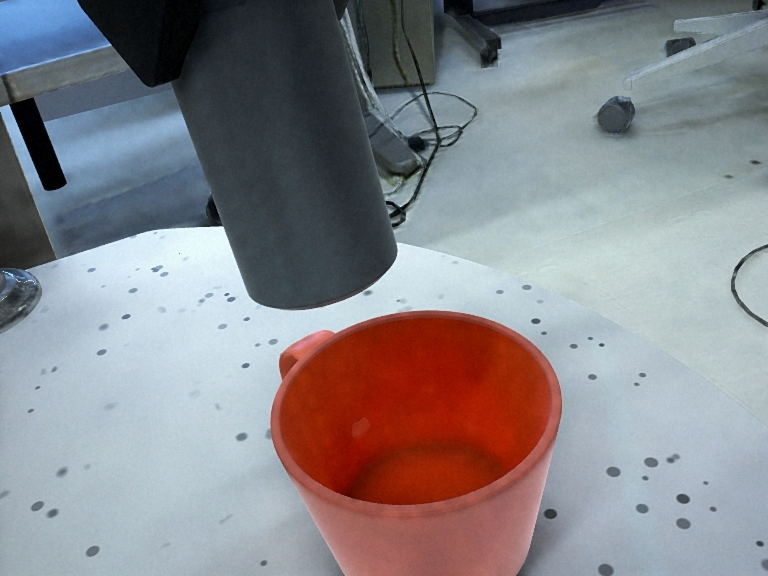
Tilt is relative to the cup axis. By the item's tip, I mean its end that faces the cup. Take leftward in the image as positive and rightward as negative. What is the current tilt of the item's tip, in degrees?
-6°
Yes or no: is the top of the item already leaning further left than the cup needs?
yes
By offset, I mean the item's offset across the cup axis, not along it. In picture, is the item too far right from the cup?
No
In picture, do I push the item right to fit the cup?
Yes
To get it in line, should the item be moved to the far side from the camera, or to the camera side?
To the camera side, 3.3 mm.
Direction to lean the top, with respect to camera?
Toward the camera.
